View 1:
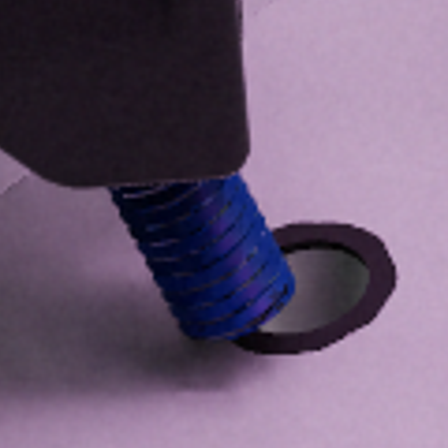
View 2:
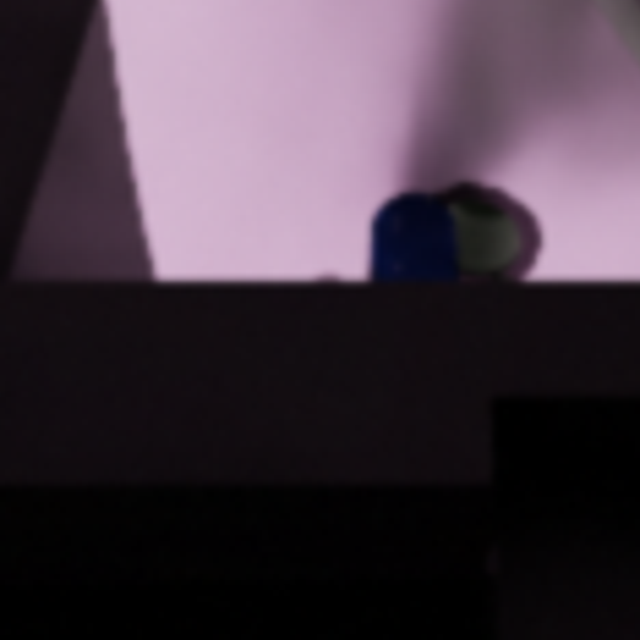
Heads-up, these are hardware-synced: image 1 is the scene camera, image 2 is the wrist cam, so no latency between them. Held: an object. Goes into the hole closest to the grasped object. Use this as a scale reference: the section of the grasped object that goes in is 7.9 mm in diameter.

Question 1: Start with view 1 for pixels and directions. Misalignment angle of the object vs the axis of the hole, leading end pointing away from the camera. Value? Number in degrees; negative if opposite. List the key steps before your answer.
Leading end at [238, 306]
10 mm back along its center line: [173, 180]
If it were straight, that would be at [203, 186]
The difference has a component of 17.2 px away from the camera
At about 10.17 px/mm, that's 17.2 / 10.17 = 1.7 mm
Its back end leans asin(1.7 / 10) = 10° that way, so its leading end points toward the camera
Final answer: -10
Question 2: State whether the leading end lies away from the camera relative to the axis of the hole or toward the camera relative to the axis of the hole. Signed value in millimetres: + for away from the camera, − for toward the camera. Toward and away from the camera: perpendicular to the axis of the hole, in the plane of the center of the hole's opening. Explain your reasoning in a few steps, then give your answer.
View 1: leading end at [238, 306], hole at [301, 286]
View 2: leading end at [413, 230], hole at [475, 239]
Let g be the gap along the axis, d the offset away from view 1's camera, and s the offset to the right in view 1
s ≈ -4.1 mm
In view 1 it looks -0.1 mm out along the axis: 0.77 g + 0.64 d = -0.1
In view 2 it looks -5.8 mm across the axis (right is positive): 0.97 d + 0.24 s = -5.8
Solving: g = 4.0 mm, d = -5.0 mm
Final answer: -5.0
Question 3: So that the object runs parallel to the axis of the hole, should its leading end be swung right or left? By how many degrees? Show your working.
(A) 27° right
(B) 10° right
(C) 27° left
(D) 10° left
Leading end at [238, 306]
10 mm back along its center line: [173, 180]
If it were straight, that would be at [203, 186]
The difference has a component of 27.1 px left
At about 16.2 px/mm, that's 27.1 / 16.2 = 1.7 mm
Its back end leans asin(1.7 / 10) = 10° that way, so its leading end points right
Final answer: D
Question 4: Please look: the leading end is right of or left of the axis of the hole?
left
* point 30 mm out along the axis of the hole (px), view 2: [430, 491]
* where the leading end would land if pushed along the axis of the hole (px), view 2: [419, 202]
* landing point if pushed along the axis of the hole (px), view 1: [253, 353]
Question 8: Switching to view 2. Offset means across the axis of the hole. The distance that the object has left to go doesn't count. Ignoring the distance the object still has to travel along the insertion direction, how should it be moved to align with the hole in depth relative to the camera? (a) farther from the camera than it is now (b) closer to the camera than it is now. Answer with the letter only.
a
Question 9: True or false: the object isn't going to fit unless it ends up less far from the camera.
False
